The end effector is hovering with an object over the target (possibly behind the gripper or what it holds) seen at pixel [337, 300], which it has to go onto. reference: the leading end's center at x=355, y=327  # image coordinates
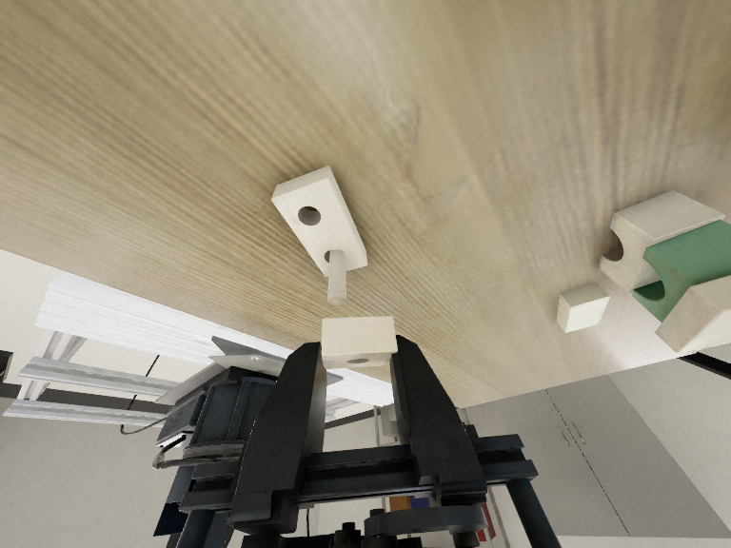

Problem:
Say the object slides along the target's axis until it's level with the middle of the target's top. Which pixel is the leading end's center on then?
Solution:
x=354, y=304
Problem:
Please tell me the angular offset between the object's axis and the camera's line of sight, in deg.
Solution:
72°
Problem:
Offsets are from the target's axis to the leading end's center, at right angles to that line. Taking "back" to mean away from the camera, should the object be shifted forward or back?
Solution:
forward
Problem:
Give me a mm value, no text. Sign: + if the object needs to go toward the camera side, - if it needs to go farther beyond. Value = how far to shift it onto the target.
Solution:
3
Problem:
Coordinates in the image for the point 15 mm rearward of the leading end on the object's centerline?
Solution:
x=357, y=361
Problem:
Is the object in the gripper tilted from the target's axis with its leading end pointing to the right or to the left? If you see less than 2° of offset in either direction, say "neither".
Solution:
neither
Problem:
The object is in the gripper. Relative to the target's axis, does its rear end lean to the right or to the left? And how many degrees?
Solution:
right, 1°
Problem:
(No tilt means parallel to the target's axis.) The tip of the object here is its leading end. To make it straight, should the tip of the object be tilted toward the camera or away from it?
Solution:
The tip should be tilted 11° away from the camera.
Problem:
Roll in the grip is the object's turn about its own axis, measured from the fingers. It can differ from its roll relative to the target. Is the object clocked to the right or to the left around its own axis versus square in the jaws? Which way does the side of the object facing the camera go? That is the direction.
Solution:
right
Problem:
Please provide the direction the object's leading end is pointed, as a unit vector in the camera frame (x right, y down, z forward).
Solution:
[-0.08, -0.85, 0.53]
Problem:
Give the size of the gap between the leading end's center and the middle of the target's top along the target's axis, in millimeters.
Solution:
13 mm
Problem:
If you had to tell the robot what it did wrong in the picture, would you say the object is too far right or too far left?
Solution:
I'd say it's too far right.
